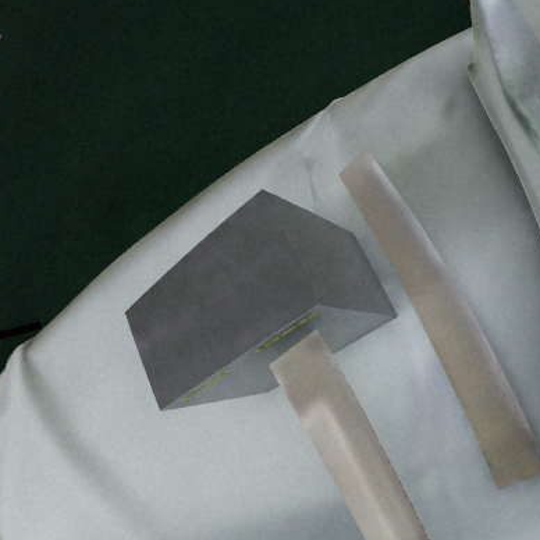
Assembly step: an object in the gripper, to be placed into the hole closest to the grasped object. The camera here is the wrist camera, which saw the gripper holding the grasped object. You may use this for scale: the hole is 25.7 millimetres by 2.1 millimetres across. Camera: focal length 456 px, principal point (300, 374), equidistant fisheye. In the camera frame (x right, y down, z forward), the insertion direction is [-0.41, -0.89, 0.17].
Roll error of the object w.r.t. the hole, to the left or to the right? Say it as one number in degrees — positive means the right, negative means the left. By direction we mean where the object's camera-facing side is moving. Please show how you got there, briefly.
Across its leading end, its midline runs from (268, 362) to (317, 328)
Matched to the hole, that would run from (268, 362) to (316, 328)
So it's rolled about 2° to the right
Final answer: 2
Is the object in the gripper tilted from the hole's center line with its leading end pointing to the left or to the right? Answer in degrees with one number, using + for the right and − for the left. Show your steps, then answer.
Leading end at (291, 346)
50 mm back along its center line: (358, 463)
If it were straight, that would be at (348, 469)
The difference has a component of 11.3 px to the right
At about 2.76 px/mm, that's 11.3 / 2.76 = 4.1 mm
Its tail end leans asin(4.1 / 50) = 5° that way, so its leading end points to the left
Final answer: -5
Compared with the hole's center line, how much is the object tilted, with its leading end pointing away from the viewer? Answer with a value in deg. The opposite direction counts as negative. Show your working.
If it were straight, the object would be seen about 77° from end-on
It's seen about 79° from end-on
Its tail end leans 79 - 77 = 2° away from the viewer, so its leading end points toward the viewer
Final answer: -2
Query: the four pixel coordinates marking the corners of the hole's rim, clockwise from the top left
(258, 349), (309, 316), (312, 316), (261, 349)
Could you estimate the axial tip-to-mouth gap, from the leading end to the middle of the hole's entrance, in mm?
5.6 mm
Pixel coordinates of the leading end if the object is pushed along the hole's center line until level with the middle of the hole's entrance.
(285, 332)
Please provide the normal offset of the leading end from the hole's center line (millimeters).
0.3 mm
